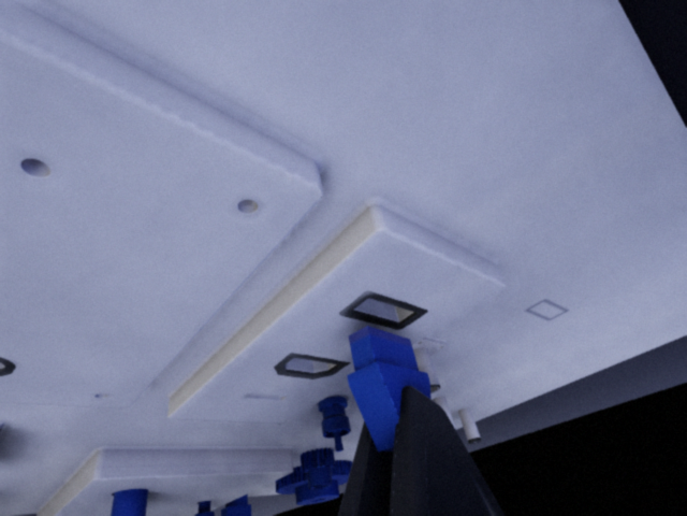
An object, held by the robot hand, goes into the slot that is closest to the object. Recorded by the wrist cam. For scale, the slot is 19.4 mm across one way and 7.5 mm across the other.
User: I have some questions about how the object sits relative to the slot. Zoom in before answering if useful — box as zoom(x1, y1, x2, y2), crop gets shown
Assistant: zoom(250, 280, 460, 490)
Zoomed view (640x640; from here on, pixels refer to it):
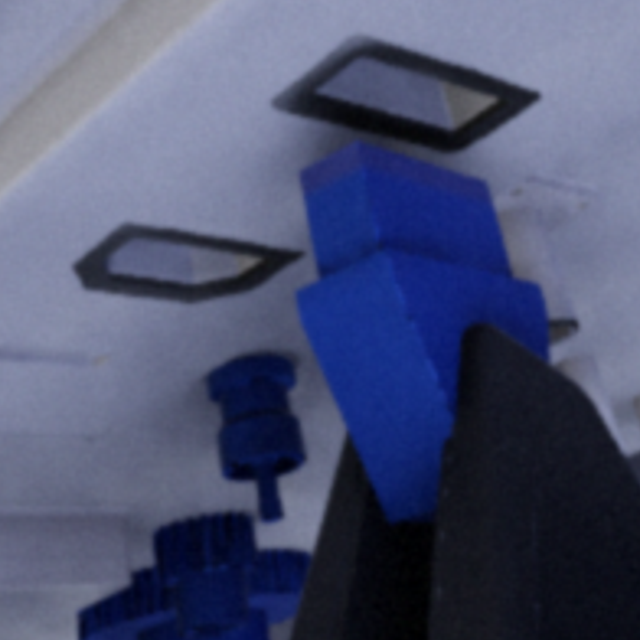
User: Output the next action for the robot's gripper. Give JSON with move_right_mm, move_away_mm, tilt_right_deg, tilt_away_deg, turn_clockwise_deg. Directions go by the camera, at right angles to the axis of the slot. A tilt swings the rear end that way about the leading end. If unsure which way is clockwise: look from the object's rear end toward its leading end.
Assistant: {"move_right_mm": 2.9, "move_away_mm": 1.8, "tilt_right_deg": 1, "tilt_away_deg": -3, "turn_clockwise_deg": -7}
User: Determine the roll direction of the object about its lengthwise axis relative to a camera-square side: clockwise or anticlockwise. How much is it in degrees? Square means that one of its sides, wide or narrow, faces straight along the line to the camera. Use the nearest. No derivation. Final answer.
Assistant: Anticlockwise, 34 degrees
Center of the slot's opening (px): [411, 100]
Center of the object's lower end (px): [397, 177]
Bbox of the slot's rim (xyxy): [304, 54, 511, 139]
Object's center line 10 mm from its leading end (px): [424, 292]
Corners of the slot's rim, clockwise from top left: [304, 98], [361, 54], [511, 102], [454, 139]
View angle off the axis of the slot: 62 degrees
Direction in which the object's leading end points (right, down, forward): [-0.17, -0.81, 0.56]
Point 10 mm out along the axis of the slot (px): [439, 201]
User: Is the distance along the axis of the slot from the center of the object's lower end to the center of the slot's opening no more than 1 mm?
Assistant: No
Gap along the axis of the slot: 7.7 mm
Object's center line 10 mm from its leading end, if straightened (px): [425, 289]
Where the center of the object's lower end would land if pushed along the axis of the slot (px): [377, 98]
